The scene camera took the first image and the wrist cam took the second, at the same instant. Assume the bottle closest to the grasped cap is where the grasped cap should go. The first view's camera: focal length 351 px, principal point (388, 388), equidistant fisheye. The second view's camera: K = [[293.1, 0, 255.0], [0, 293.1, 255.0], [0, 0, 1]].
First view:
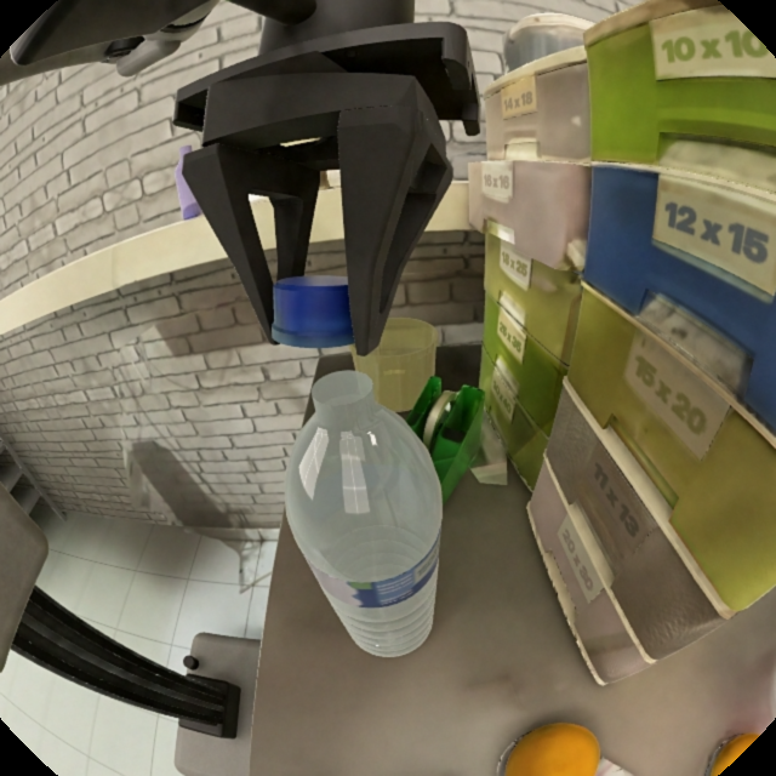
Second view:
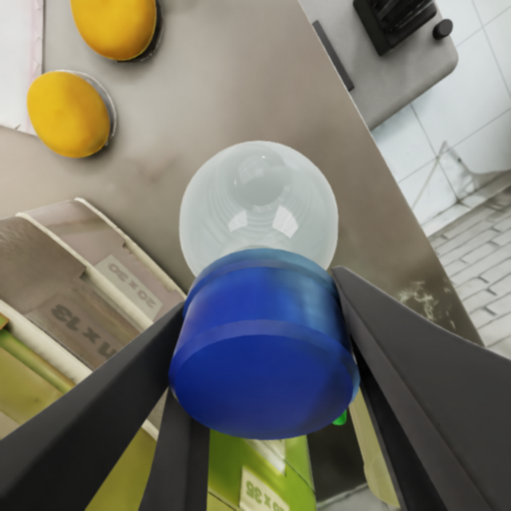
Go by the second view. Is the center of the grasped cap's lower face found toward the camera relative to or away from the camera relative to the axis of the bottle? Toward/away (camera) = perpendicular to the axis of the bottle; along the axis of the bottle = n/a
Toward
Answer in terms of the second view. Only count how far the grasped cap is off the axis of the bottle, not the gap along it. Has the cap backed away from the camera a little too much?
No
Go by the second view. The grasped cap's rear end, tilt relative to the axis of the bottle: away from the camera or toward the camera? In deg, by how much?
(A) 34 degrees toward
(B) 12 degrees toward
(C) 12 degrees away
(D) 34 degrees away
C
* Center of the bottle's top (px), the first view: (341, 386)
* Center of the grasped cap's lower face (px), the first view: (319, 333)
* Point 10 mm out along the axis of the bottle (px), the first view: (338, 366)
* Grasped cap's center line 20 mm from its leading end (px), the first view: (319, 280)
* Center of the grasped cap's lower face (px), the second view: (263, 313)
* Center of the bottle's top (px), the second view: (257, 283)
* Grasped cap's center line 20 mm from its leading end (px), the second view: (263, 395)
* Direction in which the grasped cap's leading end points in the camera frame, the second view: [0.03, -0.54, 0.84]
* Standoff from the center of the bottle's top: 26.5 mm
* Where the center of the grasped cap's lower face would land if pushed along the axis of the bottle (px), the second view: (262, 268)
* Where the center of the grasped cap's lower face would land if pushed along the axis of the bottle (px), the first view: (330, 391)
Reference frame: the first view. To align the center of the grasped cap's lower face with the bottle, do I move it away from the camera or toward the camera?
Away
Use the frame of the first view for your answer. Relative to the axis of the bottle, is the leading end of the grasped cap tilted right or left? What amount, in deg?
Left, 9 degrees
